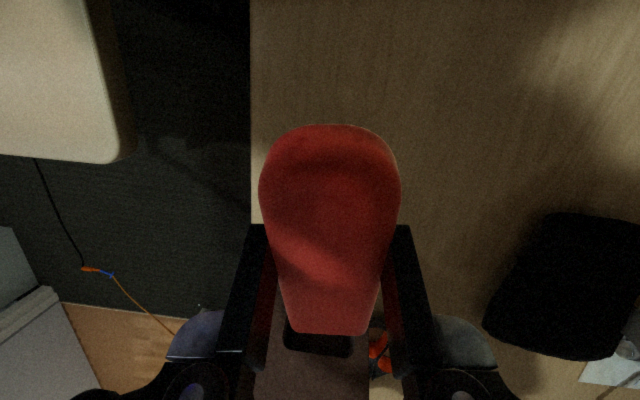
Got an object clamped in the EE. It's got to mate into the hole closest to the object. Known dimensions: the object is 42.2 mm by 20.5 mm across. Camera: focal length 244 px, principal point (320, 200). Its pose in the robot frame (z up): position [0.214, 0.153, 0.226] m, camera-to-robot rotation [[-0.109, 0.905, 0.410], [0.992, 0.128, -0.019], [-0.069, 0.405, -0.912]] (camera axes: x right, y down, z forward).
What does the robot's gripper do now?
Tilt the object's tail end 5.1° right and 5.7° down in the image, pivoting on its leading end. Roll it 3.7° clockwise, as seen from its tail end. Shift the object 3 mm left and 2 mm down in the image. Then guide it straight in.
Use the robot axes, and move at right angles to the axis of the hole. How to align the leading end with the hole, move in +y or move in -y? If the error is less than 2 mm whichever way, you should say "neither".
-y
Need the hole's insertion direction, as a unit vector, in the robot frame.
[0.88, 0.00, -0.47]
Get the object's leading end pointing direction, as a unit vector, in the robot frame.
[0.92, 0.10, -0.38]
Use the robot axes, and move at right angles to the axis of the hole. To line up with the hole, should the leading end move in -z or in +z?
+z
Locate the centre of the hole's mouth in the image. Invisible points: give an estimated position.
(319, 331)
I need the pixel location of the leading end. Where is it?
(328, 314)
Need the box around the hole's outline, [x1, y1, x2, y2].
[279, 305, 355, 359]
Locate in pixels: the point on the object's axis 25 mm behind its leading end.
(328, 296)
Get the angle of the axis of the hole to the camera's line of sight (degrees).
10.2
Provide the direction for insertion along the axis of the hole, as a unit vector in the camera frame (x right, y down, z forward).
[-0.06, 0.61, 0.79]
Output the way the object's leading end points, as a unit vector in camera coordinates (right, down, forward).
[0.02, 0.69, 0.72]
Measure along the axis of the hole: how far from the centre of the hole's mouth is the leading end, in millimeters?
Hard to tell when looking along the axis: probably 25 to 45 mm. A look from the side would settle it.
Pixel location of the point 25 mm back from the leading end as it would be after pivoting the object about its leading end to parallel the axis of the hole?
(333, 301)
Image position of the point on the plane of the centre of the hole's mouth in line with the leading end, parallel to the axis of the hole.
(323, 327)
